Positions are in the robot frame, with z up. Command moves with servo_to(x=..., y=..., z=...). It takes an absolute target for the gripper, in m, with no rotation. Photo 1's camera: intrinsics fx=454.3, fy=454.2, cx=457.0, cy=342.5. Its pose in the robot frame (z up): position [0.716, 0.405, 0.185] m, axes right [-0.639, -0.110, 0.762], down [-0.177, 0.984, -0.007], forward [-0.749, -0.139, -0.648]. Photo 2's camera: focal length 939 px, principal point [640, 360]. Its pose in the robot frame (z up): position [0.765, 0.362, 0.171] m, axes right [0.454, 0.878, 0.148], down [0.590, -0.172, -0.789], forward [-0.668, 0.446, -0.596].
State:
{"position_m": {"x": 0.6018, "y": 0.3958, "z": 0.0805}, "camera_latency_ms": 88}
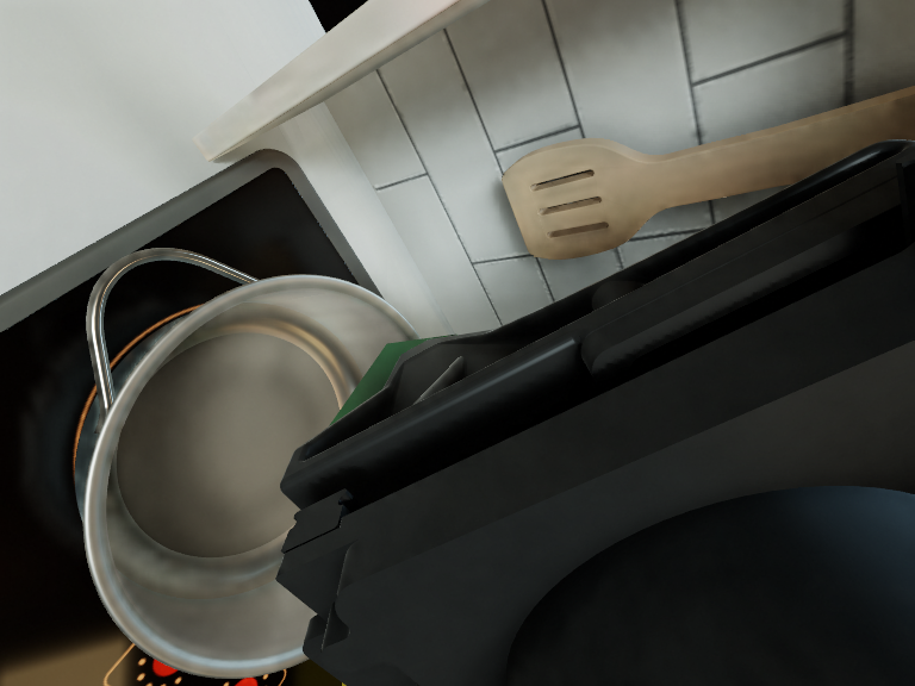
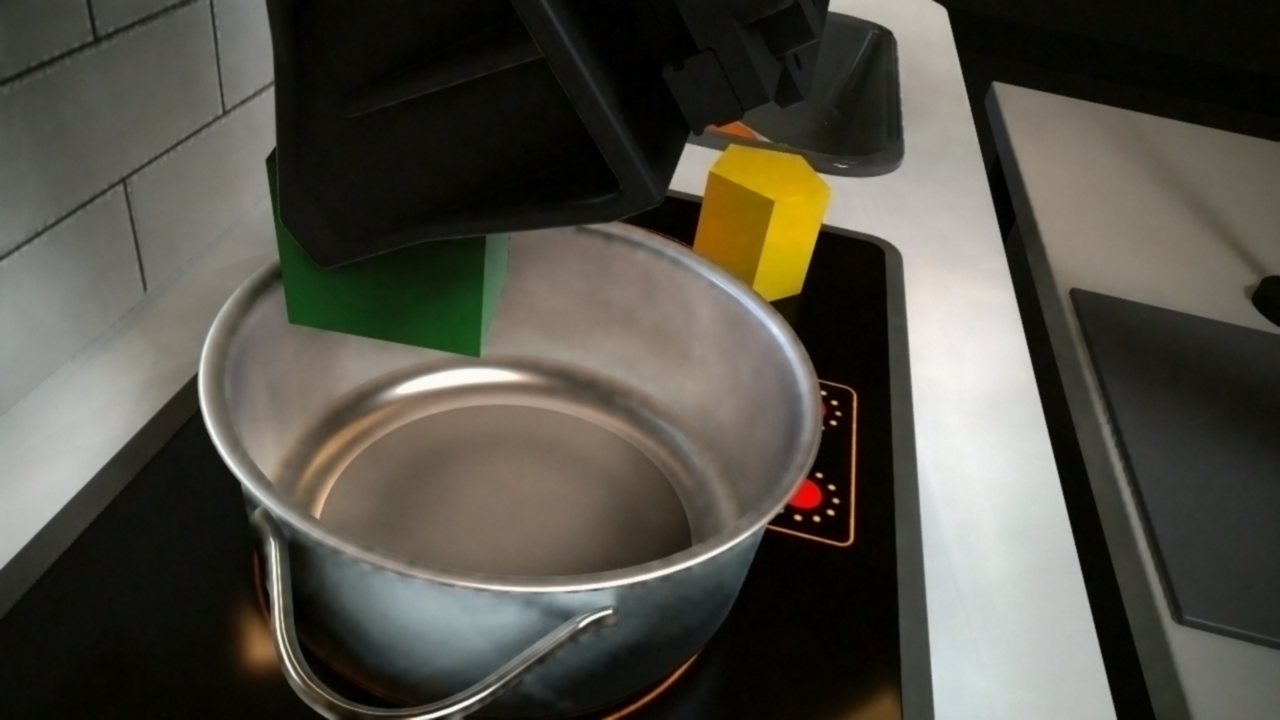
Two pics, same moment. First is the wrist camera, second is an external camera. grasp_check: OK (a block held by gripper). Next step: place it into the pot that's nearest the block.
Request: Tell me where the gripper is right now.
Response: {"x": 0.6018, "y": 0.3958, "z": 0.0805}

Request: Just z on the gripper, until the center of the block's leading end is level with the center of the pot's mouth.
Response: servo_to(x=0.6018, y=0.3958, z=0.0771)
